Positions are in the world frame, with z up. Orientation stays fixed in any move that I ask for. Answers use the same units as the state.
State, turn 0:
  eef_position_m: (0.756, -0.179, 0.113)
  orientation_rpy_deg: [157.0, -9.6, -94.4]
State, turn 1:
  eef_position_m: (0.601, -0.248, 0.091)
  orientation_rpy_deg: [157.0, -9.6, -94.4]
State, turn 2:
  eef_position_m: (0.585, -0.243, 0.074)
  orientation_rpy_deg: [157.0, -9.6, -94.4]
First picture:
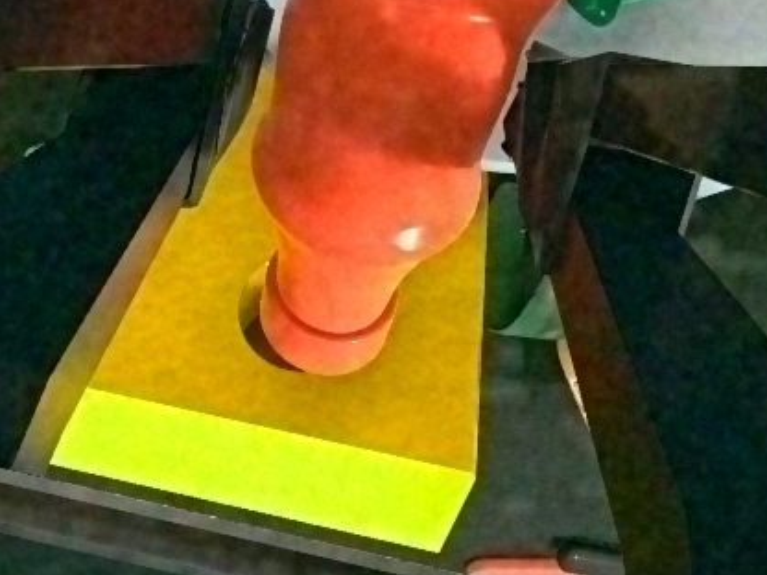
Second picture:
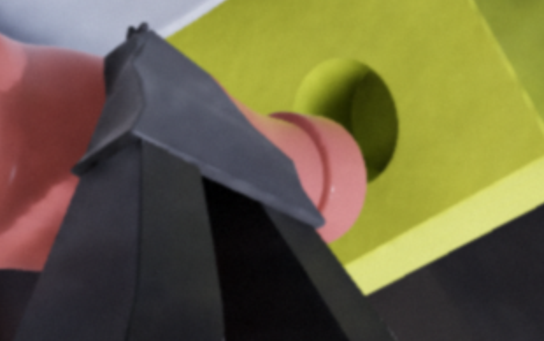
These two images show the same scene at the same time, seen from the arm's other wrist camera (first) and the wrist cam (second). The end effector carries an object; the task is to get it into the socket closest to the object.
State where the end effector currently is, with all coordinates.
(0.585, -0.243, 0.074)
